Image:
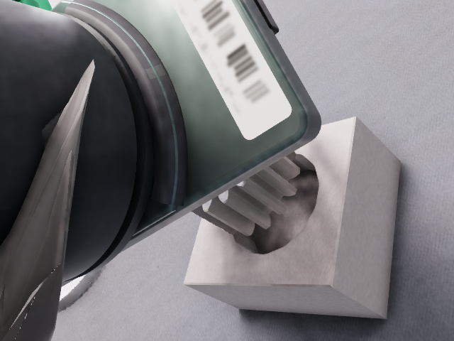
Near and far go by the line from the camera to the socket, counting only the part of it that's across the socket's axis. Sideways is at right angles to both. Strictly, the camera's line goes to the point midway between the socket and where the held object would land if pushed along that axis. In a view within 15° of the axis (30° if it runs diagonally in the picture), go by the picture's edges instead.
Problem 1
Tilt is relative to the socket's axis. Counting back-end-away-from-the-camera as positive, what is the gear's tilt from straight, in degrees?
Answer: -5.0 degrees

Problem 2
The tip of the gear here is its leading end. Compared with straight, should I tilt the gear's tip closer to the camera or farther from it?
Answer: Closer to the camera.

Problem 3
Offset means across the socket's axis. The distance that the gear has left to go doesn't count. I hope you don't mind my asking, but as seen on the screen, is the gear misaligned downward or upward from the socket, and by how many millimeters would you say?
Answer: Upward, 1 mm

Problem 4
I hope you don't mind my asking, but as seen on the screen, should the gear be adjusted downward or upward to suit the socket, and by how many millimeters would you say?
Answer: Downward, 1 mm

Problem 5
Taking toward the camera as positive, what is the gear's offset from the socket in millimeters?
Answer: -7 mm

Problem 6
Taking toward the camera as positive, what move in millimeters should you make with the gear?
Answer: 7 mm

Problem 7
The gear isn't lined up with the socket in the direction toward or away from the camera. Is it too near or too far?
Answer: Too far
